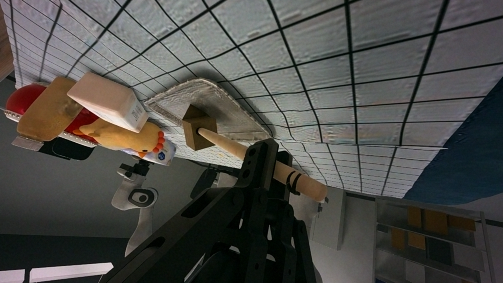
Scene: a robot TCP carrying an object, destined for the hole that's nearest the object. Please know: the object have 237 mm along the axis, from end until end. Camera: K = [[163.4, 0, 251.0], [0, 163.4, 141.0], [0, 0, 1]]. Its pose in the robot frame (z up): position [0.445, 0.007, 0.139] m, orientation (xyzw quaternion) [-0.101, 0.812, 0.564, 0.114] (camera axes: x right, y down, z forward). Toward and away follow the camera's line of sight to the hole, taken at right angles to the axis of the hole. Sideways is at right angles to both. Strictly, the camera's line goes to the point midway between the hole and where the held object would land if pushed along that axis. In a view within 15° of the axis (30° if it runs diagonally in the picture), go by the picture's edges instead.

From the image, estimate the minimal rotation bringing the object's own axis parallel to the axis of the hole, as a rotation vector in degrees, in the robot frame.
[-1, -3, -9]
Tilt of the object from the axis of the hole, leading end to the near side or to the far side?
Far side
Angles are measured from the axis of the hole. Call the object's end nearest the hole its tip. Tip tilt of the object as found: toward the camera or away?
As found, the tip is tilted 9° away from the camera.
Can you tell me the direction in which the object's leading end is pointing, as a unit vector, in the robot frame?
[0.61, 0.73, -0.30]
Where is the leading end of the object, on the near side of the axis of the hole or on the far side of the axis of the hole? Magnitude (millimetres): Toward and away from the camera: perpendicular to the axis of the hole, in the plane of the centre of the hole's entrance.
0.0 mm
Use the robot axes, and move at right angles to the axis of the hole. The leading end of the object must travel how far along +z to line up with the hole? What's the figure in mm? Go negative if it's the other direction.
1.6
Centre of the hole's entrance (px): (200,131)
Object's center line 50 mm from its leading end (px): (210,135)
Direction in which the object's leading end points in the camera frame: [-0.52, -0.19, 0.83]
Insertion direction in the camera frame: [-0.64, -0.24, 0.73]
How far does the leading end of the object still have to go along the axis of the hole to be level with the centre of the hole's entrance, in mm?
Unclear from this far: about 0 to 14 mm. A closer look would help.
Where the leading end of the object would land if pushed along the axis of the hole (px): (200,130)
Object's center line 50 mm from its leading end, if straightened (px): (215,137)
